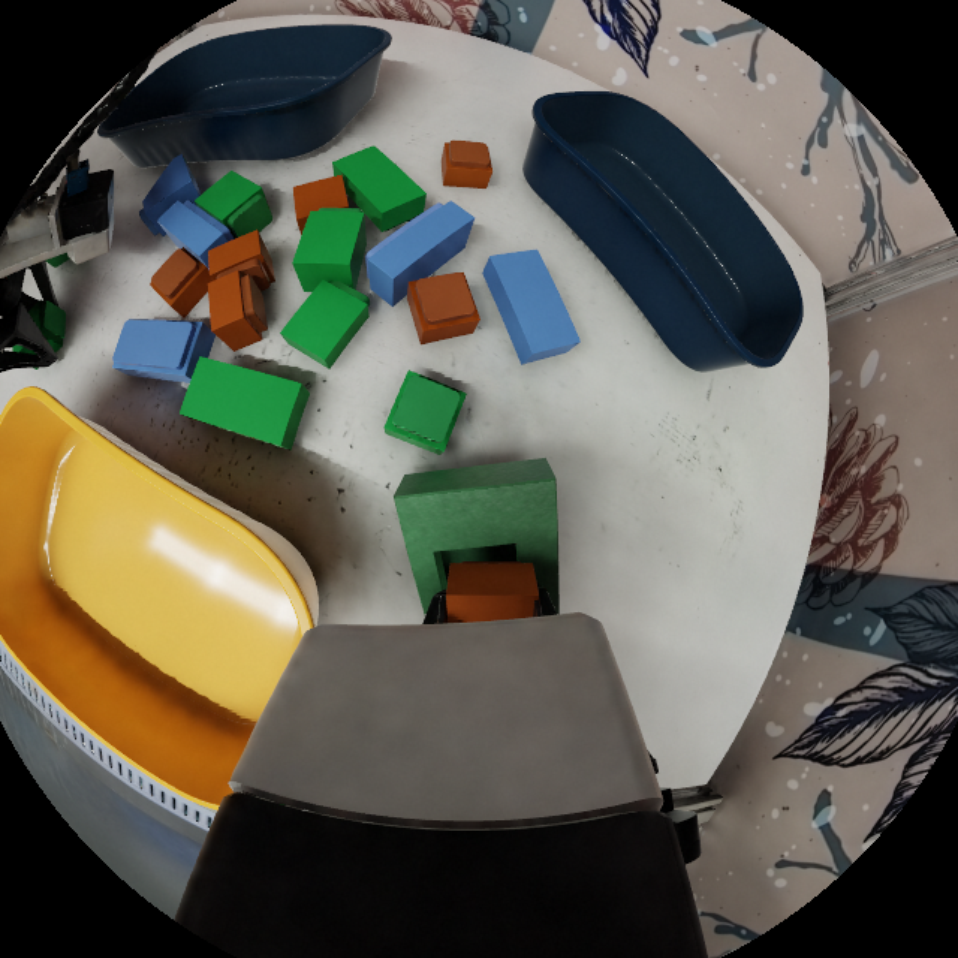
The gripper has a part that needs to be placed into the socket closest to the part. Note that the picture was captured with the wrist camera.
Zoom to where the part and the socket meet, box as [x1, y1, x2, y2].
[390, 490, 590, 690]
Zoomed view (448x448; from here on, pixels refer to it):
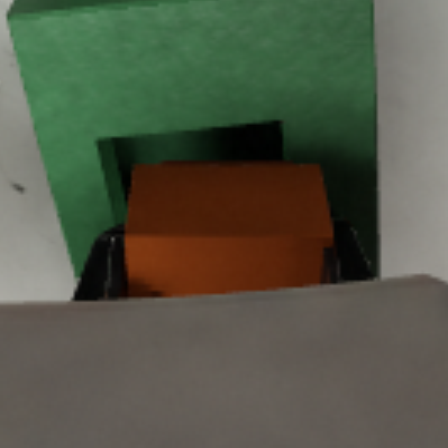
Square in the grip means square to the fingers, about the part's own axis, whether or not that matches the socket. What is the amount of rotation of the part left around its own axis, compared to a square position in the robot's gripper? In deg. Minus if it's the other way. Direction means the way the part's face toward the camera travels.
-5.4
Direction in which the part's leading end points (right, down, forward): [0.01, -0.39, 0.92]
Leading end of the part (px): [225, 217]
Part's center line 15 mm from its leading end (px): [226, 271]
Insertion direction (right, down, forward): [0.00, -0.38, 0.93]
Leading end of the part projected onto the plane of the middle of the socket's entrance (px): [224, 205]
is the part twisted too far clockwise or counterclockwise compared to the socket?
clockwise
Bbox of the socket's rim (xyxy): [95, 119, 296, 276]
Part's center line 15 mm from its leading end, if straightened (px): [227, 270]
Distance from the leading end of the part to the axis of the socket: 5 mm
